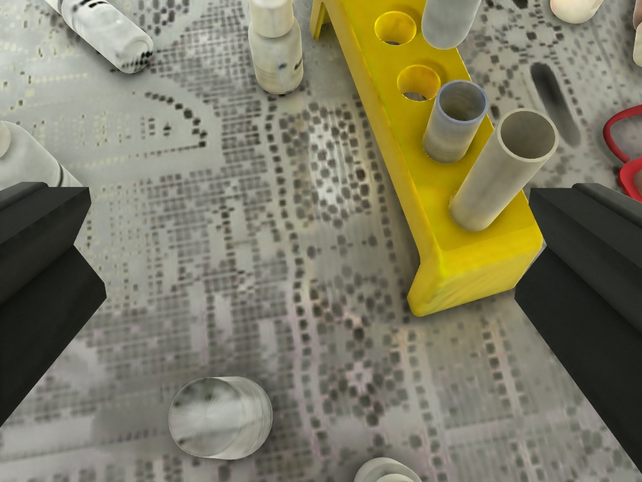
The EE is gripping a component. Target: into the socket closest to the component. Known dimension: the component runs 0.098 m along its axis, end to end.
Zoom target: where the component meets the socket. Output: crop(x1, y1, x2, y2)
crop(320, 0, 500, 180)
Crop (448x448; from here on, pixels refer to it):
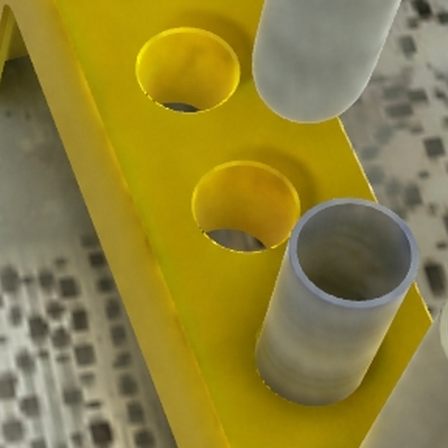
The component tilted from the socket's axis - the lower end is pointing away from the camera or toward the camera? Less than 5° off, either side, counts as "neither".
neither
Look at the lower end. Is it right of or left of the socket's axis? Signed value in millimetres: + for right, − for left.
3.2
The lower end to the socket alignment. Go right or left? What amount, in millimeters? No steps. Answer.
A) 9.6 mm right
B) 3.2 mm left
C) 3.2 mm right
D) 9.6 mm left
B
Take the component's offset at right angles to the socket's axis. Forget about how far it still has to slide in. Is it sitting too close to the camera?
Yes
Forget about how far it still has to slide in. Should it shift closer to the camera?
No
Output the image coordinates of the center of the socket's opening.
(245, 206)
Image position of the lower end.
(303, 90)
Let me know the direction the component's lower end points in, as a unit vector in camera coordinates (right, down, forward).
[0.00, 0.33, 0.94]
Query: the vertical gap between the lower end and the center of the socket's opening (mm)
28.2 mm
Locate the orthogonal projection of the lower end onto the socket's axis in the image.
(281, 80)
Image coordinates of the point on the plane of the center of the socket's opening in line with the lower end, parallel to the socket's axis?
(264, 215)
